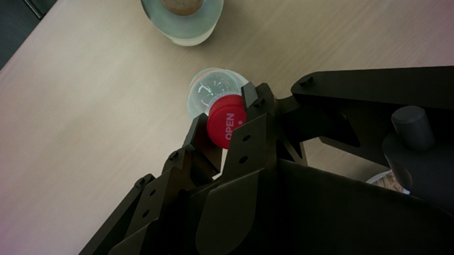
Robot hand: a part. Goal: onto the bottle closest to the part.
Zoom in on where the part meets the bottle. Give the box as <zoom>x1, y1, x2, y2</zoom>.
<zoom>170, 80, 270, 180</zoom>
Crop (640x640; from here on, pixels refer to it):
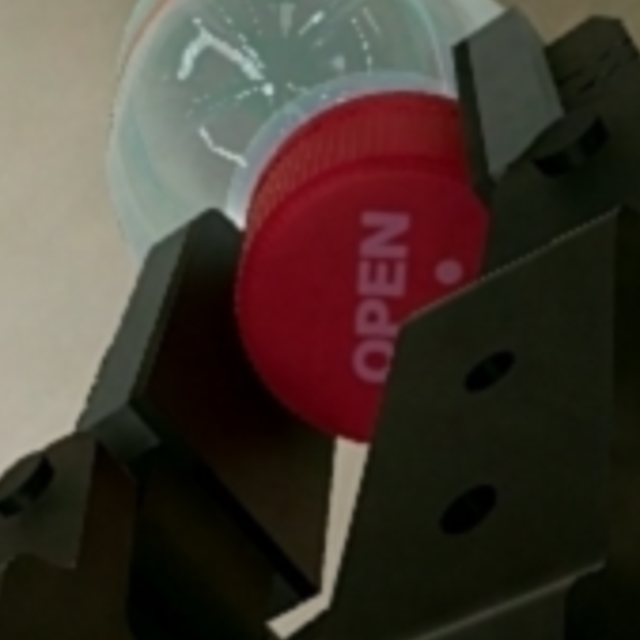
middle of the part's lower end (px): (401, 239)
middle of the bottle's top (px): (385, 233)
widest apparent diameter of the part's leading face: 312 px
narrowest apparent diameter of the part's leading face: 282 px
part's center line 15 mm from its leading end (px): (402, 315)
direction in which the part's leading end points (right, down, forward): [0.02, -0.46, 0.89]
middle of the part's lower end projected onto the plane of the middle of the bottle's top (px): (385, 217)

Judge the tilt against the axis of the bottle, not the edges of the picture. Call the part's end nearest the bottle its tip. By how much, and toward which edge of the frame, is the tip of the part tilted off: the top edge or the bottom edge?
12.5° toward the top edge

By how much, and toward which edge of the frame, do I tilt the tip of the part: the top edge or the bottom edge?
12.5° toward the bottom edge

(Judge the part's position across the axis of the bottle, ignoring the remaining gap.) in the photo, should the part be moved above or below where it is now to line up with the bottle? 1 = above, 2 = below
2

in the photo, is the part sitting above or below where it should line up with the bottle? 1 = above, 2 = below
1

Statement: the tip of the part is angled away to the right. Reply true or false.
true

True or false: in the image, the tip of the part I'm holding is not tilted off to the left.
True

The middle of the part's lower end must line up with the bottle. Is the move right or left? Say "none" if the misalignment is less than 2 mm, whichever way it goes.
none
